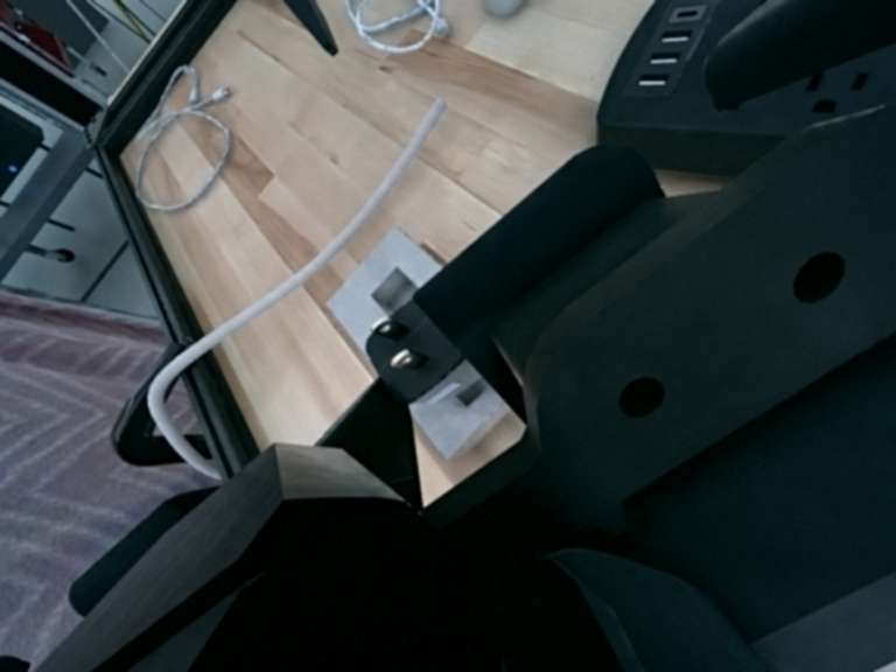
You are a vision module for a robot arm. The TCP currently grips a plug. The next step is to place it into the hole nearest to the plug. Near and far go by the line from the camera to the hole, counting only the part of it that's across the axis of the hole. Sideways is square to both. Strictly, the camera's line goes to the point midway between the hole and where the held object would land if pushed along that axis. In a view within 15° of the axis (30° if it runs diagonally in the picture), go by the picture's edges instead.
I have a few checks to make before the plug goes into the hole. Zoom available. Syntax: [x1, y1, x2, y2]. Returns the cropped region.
[350, 270, 540, 460]
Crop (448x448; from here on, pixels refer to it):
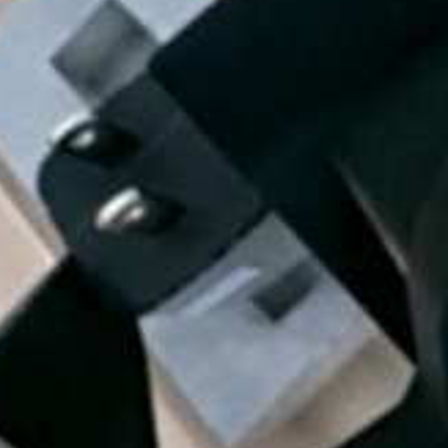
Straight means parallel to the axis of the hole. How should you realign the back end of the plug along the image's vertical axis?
Tilt it up
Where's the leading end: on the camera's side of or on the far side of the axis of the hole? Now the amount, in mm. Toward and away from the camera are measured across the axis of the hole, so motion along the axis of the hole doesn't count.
Far side, 2.2 mm
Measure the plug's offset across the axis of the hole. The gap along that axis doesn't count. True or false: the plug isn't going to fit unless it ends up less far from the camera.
True
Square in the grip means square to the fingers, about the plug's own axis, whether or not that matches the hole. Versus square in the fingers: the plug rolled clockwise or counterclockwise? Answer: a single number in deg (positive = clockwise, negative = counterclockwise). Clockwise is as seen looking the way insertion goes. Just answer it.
0
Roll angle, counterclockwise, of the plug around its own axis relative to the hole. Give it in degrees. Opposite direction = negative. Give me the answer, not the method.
-8
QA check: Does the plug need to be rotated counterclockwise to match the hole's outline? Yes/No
Yes
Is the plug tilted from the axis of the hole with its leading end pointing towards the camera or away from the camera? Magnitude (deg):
Away, 3°
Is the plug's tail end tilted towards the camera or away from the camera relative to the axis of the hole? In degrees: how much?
Towards, 3°
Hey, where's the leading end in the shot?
(233, 213)
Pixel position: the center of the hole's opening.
(265, 224)
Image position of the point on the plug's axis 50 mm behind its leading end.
(104, 172)
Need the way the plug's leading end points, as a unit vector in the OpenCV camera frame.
[0.33, 0.18, 0.93]
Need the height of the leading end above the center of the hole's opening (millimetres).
13.0 mm
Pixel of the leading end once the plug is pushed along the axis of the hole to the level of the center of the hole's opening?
(255, 223)
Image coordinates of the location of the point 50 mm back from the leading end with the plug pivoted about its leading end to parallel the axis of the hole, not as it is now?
(96, 153)
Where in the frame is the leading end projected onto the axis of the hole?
(244, 215)
